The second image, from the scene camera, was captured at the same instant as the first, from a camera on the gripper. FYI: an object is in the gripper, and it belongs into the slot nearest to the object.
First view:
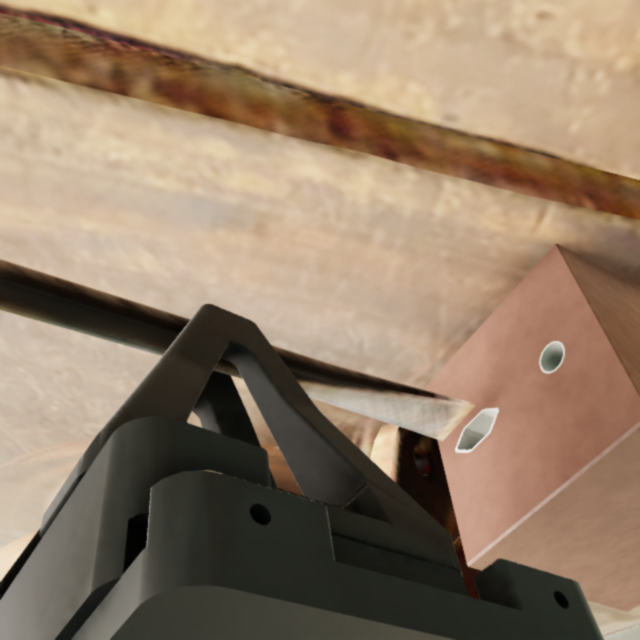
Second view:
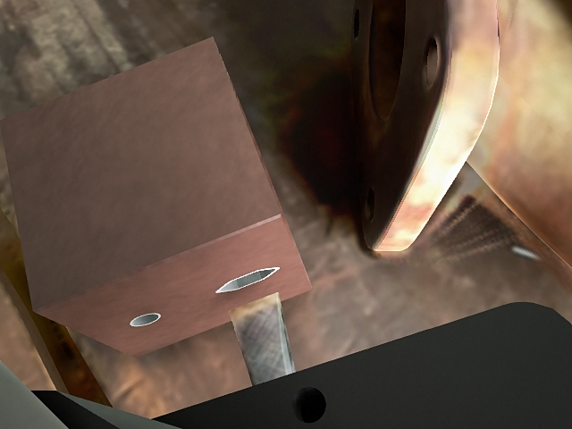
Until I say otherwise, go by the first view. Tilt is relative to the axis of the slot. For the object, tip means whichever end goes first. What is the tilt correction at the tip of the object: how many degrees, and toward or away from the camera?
7° toward the camera

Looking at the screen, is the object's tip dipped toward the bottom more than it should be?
No

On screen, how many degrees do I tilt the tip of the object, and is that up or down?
3°, down
